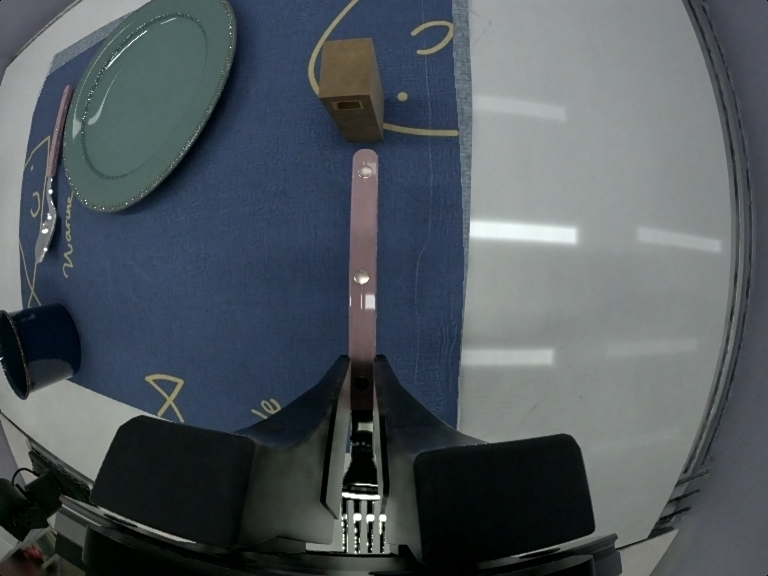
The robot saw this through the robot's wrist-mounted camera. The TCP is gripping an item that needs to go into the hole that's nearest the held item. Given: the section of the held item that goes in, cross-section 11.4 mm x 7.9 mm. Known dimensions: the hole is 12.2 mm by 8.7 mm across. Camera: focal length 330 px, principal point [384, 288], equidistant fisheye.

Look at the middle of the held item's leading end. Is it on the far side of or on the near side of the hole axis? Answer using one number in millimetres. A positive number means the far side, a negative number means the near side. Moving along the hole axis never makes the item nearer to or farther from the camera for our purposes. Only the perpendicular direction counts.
-3.2
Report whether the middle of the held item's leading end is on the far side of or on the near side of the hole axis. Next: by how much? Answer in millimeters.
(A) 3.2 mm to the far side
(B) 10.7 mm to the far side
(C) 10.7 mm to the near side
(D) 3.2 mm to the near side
D
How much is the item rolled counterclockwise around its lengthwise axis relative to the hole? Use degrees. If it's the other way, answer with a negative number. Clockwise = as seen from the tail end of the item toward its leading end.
-5
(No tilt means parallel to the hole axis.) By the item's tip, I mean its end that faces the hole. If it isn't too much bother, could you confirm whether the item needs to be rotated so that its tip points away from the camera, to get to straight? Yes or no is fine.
No
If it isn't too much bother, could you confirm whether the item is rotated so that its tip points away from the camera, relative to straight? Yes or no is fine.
Yes
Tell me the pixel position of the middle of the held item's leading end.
[365, 151]
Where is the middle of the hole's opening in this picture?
[347, 105]
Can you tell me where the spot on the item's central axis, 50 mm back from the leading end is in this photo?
[363, 258]
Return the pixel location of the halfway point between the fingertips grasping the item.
[362, 349]
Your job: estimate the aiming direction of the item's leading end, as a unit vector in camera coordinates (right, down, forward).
[0.01, -1.00, 0.01]
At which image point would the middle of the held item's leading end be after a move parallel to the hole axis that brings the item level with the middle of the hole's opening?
[367, 103]
